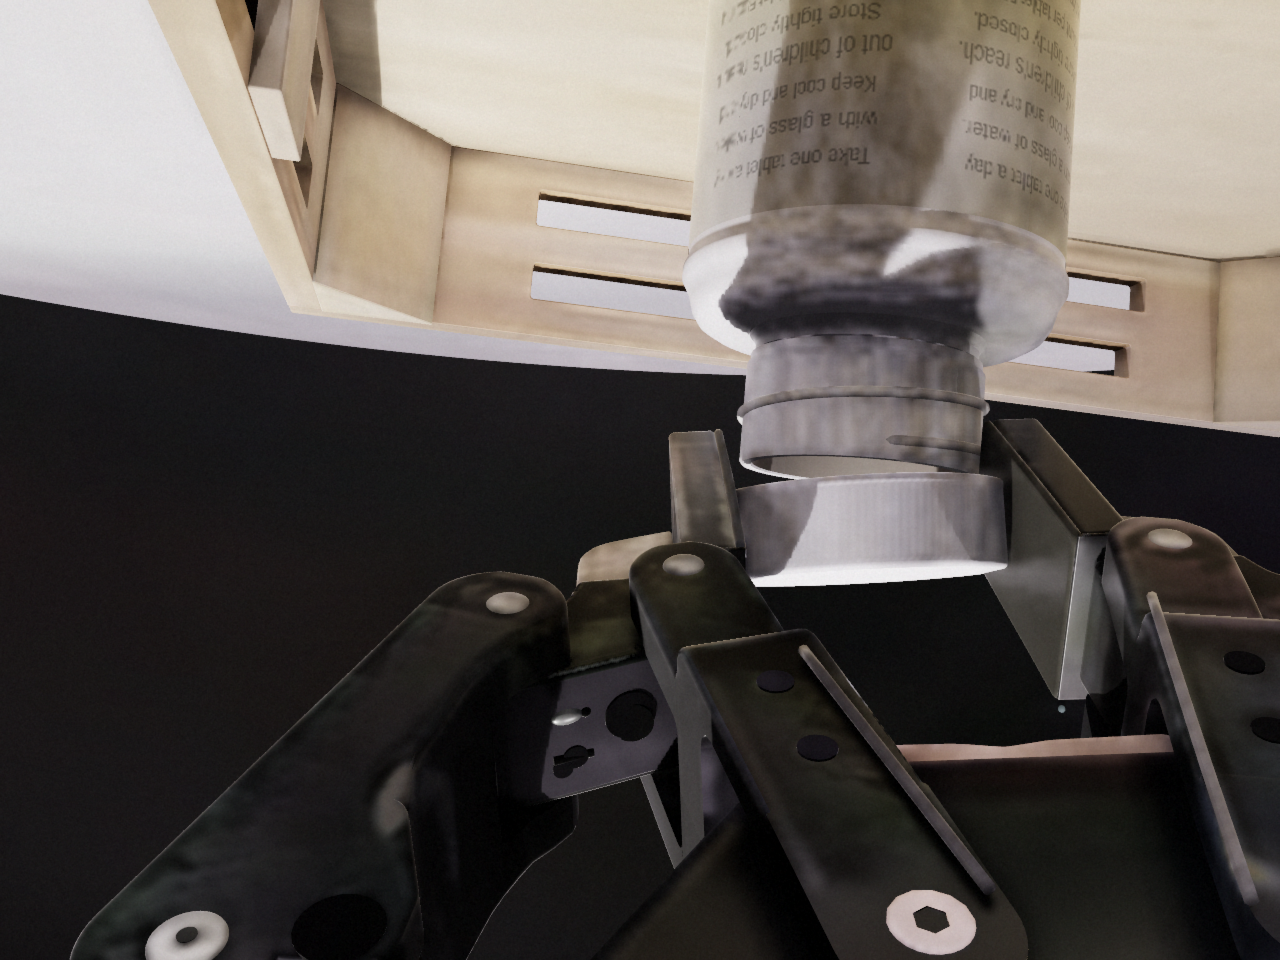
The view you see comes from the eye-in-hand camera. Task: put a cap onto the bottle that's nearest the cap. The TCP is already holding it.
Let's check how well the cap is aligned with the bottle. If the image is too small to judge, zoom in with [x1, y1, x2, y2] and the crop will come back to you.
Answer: [610, 180, 1130, 700]
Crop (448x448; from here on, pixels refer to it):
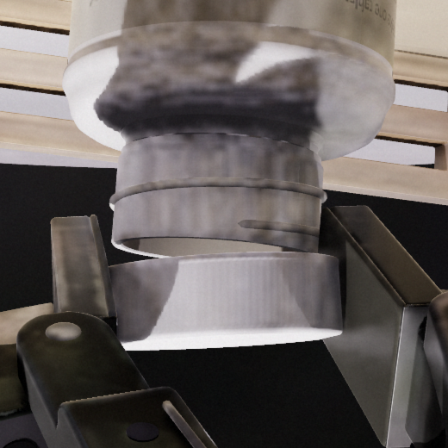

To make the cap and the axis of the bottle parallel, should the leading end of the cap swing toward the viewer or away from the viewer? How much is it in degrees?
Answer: toward, 1°

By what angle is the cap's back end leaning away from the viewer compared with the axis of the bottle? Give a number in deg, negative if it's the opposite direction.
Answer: -1

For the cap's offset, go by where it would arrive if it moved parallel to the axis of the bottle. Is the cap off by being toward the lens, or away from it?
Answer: Toward the lens, 12.9 mm.

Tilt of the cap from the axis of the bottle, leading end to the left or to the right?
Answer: left

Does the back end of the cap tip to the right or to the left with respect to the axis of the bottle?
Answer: right

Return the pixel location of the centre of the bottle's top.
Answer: [213, 251]

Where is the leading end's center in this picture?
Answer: [210, 270]

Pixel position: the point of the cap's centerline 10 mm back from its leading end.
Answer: [214, 333]

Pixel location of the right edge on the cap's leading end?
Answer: [340, 262]

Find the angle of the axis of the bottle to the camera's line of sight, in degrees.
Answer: 83°

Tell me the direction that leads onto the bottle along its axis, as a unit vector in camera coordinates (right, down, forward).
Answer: [0.09, -0.99, 0.11]

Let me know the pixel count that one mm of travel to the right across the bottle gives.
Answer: 5.9

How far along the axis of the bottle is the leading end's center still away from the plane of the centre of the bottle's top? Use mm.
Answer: 4.6 mm

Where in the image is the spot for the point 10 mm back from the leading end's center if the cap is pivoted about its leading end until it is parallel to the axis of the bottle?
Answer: [205, 333]

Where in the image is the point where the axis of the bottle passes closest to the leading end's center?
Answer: [211, 278]
